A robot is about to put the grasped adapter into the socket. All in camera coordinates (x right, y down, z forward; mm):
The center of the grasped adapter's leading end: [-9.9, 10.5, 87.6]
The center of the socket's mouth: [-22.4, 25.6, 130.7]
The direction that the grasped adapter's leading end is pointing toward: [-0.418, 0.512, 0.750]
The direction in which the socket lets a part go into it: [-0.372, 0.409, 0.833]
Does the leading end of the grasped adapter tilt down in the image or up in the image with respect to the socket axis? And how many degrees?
Down, 7°
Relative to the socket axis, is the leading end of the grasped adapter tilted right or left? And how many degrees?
Left, 3°
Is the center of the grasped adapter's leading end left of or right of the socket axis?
Left
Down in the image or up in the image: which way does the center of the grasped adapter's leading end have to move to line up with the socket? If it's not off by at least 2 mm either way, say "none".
Up
